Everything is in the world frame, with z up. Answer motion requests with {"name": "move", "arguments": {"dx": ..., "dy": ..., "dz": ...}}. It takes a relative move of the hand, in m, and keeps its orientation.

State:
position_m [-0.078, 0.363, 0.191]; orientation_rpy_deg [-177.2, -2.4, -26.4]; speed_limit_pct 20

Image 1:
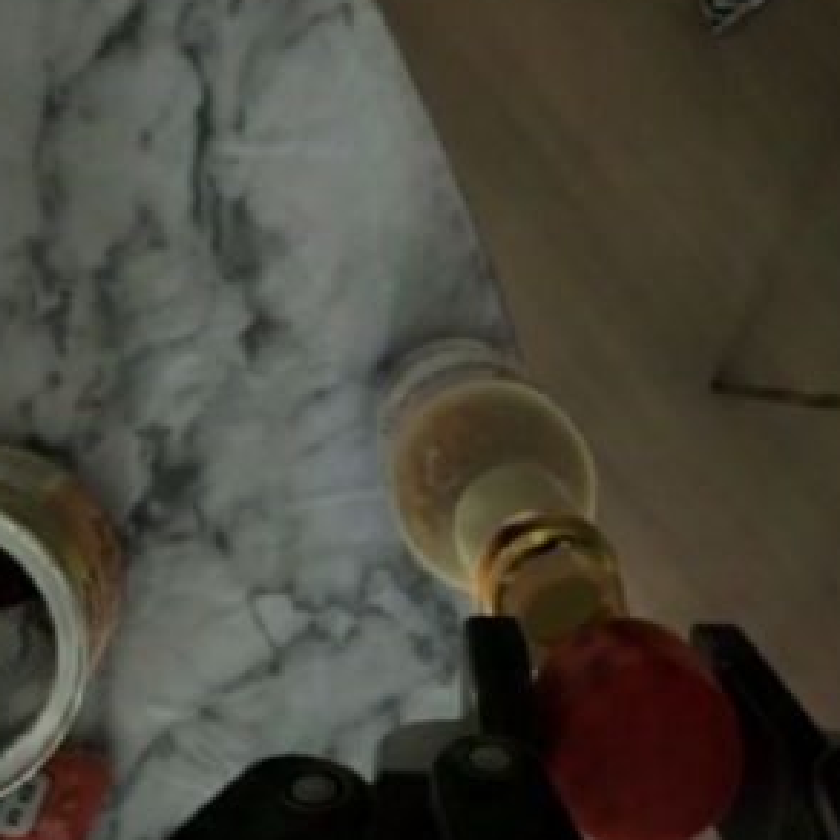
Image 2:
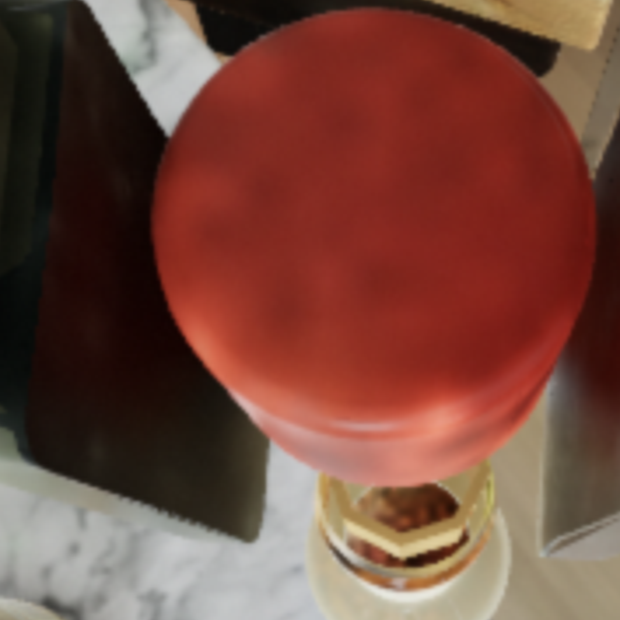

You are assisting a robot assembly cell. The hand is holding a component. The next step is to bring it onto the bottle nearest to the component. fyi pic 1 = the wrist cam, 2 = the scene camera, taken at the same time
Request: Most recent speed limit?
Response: 20%

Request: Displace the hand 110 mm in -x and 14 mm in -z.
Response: {"name": "move", "arguments": {"dx": -0.110, "dy": 0.000, "dz": -0.014}}
